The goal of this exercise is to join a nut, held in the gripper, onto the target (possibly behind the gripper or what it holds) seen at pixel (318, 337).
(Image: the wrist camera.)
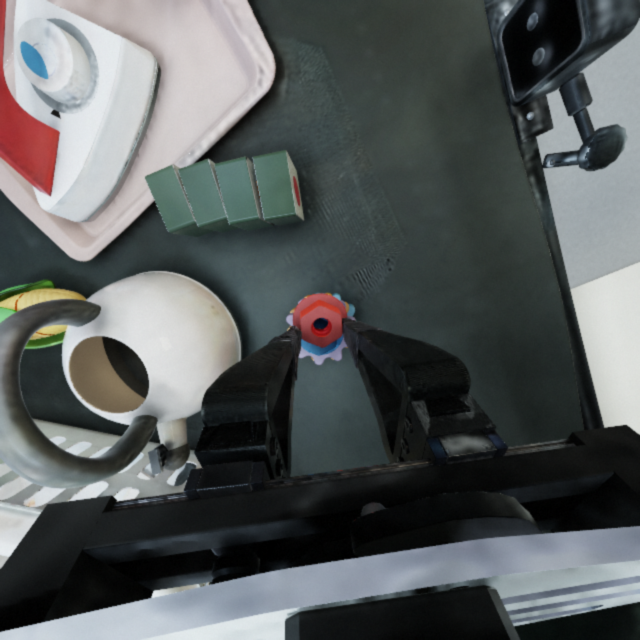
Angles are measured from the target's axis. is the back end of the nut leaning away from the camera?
yes
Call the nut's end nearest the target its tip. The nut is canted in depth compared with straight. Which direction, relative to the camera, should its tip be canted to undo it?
Away from the camera
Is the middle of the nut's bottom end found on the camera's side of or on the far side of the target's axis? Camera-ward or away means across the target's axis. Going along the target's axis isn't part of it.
camera's side
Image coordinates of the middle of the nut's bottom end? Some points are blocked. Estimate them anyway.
(320, 319)
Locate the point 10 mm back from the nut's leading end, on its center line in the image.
(321, 325)
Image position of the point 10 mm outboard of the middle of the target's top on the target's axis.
(316, 341)
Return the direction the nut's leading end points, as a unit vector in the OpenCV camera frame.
[-0.07, -0.38, 0.92]
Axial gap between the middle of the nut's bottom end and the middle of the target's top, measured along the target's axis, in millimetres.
5.7 mm
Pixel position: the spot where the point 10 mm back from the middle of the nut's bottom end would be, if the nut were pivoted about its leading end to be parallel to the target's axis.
(318, 323)
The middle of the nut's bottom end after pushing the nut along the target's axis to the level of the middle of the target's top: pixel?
(320, 317)
